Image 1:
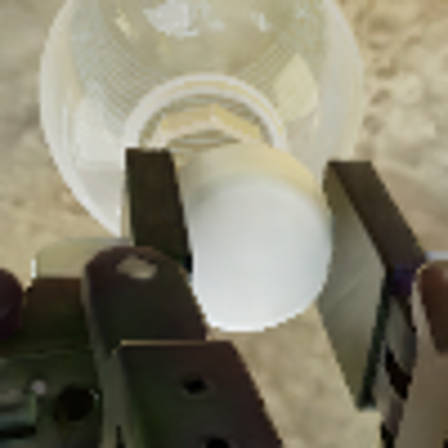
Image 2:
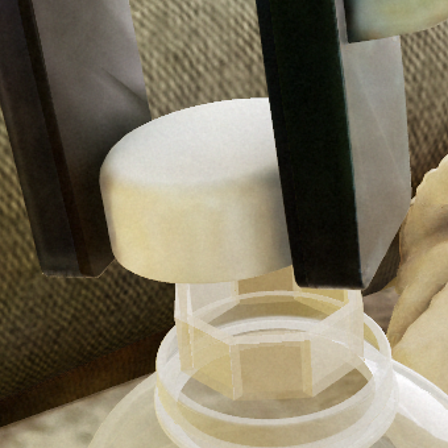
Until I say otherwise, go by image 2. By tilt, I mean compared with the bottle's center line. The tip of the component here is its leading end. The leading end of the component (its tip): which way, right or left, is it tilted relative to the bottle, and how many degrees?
Right, 4.1°
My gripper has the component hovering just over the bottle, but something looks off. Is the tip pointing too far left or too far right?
Too far right.
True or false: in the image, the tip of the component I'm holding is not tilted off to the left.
True
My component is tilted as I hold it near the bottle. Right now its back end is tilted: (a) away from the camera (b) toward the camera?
a
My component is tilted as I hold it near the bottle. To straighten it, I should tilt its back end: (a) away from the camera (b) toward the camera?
b
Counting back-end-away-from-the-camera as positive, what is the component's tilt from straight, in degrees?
4.7 degrees
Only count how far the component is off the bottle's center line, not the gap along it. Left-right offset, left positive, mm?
4 mm
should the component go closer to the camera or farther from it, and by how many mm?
closer to the camera, 6 mm
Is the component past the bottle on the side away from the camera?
Yes
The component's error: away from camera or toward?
Away from the camera.
